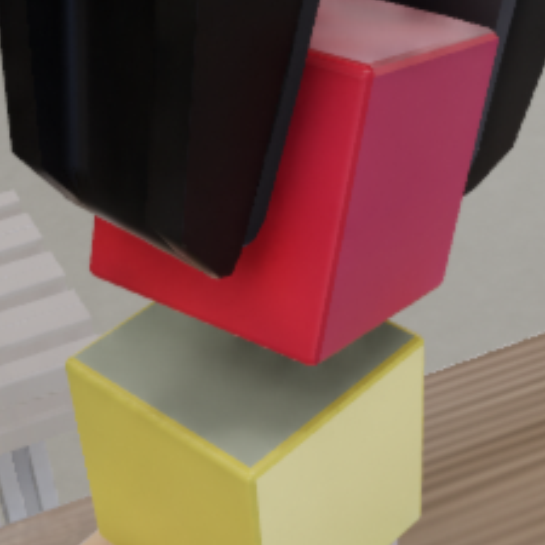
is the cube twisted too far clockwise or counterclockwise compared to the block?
counterclockwise
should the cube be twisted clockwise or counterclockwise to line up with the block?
clockwise
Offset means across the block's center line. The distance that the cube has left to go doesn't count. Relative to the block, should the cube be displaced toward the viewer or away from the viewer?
Toward the viewer
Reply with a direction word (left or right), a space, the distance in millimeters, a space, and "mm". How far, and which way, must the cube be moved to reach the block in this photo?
left 3.8 mm
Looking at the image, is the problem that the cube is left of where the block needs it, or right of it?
It's right of it.
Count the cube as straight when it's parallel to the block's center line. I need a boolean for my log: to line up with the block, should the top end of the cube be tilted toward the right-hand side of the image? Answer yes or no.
no
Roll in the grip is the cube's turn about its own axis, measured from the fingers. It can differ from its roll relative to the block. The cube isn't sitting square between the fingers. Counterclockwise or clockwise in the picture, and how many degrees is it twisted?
Counterclockwise, 9°
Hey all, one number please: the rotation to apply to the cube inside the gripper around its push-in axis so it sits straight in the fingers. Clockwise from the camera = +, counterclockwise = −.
9°
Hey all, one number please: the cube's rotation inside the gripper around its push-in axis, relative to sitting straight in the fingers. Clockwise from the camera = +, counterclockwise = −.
-9°
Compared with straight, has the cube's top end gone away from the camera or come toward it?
Away
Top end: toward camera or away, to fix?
toward
